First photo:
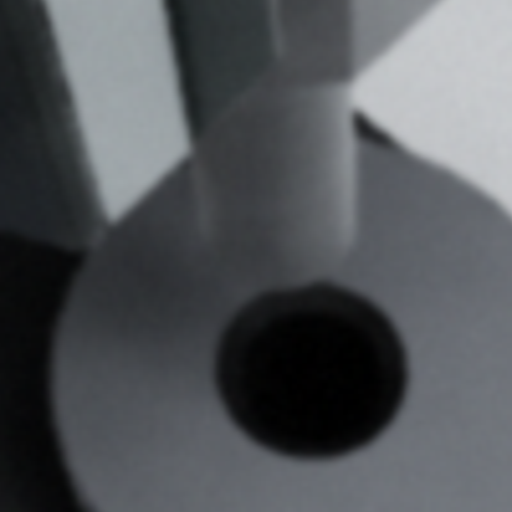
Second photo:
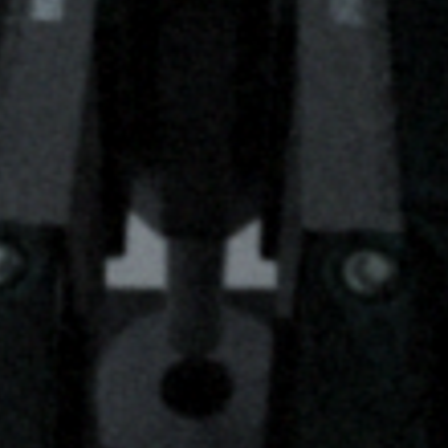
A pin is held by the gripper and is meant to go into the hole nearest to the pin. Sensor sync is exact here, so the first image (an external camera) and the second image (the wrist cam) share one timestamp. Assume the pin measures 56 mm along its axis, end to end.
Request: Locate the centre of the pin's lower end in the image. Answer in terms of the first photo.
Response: (279, 229)

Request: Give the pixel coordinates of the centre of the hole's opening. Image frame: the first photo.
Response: (310, 369)

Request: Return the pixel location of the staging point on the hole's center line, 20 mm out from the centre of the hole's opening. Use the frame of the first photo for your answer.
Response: (317, 188)

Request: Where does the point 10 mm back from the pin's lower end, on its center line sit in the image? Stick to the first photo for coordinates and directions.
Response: (268, 120)

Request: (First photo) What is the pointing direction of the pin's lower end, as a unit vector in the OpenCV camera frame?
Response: [0.22, 0.39, 0.90]

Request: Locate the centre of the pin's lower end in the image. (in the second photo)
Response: (194, 338)

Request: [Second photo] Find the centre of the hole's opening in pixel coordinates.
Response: (196, 387)

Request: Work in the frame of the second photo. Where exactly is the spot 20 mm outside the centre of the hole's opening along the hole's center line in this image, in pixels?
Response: (194, 281)

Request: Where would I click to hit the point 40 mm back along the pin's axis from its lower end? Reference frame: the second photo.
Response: (199, 73)

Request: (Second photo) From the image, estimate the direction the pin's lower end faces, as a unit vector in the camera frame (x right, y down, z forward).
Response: [0.00, 0.64, 0.77]

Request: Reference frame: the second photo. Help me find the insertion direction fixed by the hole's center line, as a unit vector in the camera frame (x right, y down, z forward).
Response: [0.02, 0.66, 0.75]

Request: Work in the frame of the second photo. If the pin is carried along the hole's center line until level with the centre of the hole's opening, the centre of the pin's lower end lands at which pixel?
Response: (195, 402)

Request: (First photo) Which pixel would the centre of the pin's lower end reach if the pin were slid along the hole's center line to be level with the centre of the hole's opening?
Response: (279, 338)

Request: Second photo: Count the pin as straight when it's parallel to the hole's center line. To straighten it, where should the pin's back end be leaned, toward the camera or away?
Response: It should be leaned away from the camera.

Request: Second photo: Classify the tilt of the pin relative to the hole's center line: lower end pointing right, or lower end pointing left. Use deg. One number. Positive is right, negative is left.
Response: -1.3

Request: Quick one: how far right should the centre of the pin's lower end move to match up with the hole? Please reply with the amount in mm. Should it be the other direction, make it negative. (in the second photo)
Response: +0.2

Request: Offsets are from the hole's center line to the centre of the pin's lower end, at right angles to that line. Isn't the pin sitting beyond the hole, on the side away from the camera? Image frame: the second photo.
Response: No

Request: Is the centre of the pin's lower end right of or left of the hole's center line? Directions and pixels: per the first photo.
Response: left

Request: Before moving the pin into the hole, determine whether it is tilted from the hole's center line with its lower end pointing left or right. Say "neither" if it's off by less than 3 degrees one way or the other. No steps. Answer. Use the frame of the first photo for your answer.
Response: neither

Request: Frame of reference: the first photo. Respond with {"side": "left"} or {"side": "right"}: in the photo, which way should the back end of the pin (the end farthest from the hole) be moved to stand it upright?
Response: {"side": "right"}
